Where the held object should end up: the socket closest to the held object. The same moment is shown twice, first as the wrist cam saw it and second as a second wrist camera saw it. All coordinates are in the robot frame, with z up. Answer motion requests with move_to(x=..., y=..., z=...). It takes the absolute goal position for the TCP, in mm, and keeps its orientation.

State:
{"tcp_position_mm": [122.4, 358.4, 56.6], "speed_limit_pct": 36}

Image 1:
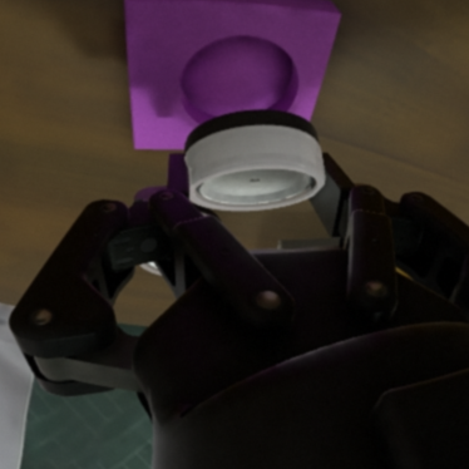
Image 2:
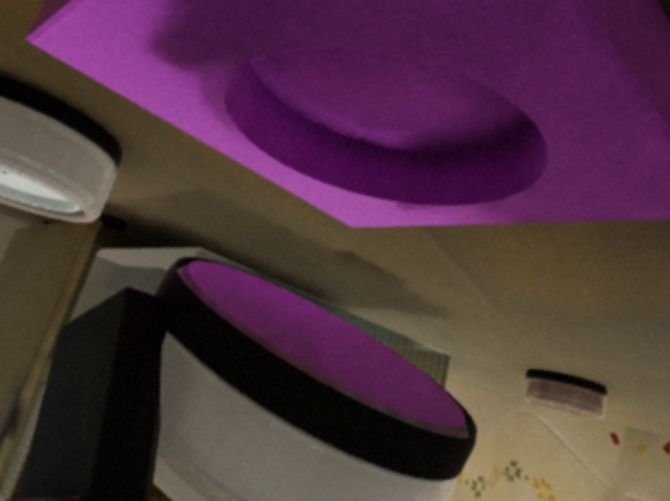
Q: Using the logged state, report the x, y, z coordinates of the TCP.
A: [122.4, 358.4, 56.6]

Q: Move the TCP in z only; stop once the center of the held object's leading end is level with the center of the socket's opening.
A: move_to(x=122.4, y=358.4, z=19.7)
